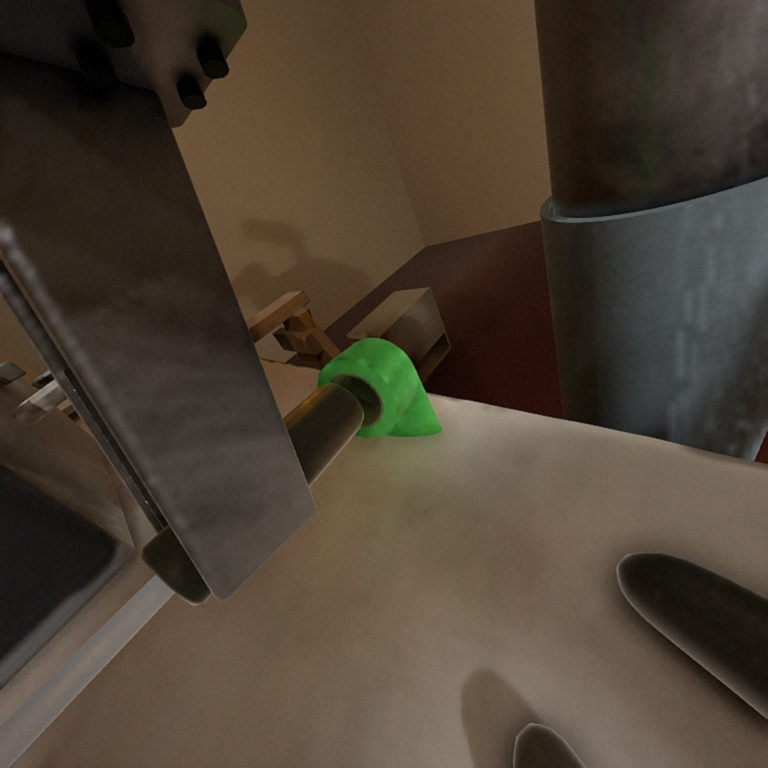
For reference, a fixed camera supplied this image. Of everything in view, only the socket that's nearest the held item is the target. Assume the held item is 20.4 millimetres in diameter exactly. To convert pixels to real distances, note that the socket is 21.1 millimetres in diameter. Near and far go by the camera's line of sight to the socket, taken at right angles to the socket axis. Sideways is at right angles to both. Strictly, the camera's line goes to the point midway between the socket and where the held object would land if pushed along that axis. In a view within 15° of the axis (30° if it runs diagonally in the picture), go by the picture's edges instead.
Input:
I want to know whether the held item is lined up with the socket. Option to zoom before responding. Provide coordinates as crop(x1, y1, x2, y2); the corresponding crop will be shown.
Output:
crop(270, 330, 380, 440)
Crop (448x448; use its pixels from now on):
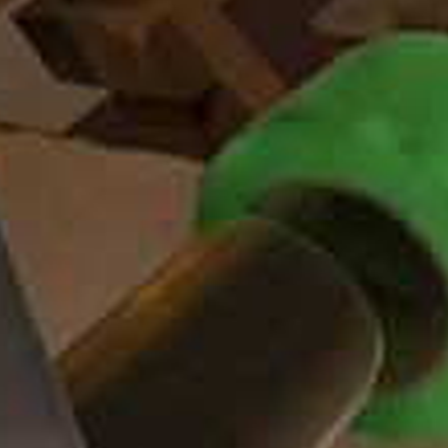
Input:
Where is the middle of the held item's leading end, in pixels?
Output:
(306, 290)
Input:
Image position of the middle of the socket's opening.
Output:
(346, 290)
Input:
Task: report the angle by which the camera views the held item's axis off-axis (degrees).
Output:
57
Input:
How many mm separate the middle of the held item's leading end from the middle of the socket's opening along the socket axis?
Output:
3.2 mm
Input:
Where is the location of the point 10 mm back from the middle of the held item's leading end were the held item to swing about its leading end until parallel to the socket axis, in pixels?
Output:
(242, 353)
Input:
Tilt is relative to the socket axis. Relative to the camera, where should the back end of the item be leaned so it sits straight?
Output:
Toward the camera
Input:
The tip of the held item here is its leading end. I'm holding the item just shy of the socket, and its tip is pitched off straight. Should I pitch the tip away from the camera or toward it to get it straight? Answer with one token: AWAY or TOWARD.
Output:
AWAY
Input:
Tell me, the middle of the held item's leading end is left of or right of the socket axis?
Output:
left
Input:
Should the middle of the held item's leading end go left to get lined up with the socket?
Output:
no
